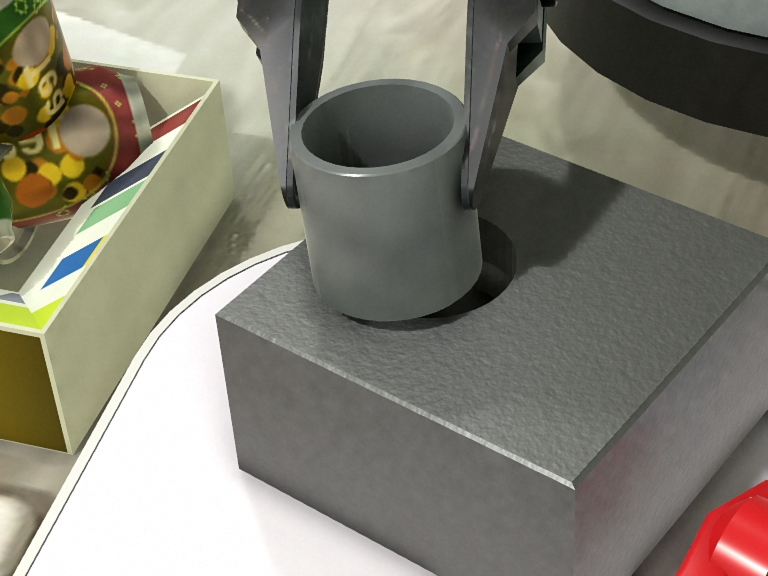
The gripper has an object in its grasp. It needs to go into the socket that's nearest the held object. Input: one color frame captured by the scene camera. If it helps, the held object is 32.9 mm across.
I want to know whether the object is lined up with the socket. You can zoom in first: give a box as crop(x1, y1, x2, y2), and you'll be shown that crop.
crop(150, 50, 570, 470)
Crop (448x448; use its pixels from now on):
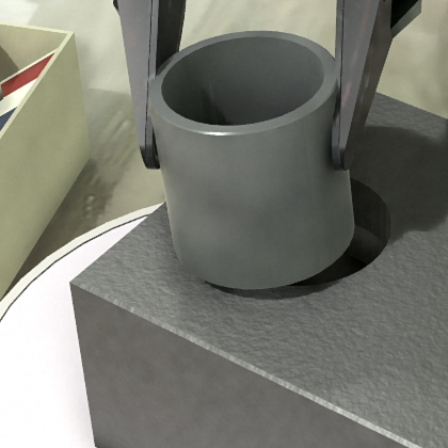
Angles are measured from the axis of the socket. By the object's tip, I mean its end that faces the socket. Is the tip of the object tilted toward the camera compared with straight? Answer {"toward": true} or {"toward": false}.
{"toward": true}
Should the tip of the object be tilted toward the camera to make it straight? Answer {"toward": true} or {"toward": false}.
{"toward": false}
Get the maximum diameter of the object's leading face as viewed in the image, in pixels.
182 px
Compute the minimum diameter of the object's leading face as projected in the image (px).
107 px
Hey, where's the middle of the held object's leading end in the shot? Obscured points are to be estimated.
[264, 233]
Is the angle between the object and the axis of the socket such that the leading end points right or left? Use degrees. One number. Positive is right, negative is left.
3.4
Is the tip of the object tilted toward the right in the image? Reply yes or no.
yes
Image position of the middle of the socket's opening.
[300, 225]
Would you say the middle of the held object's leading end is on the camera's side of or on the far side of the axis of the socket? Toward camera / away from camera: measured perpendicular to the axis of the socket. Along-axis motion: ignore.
Camera's side
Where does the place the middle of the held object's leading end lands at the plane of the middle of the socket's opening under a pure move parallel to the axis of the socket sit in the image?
[264, 247]
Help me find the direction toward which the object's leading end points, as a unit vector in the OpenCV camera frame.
[0.12, 0.79, 0.60]
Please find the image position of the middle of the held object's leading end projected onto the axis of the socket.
[300, 212]
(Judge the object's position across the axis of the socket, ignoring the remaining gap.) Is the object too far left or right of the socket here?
left
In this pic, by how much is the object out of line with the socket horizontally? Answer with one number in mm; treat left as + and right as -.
+6.8 mm
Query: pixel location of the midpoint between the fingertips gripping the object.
[244, 167]
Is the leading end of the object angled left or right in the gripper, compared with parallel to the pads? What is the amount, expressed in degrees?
Right, 0.1°
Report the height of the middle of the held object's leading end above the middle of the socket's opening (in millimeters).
3.2 mm
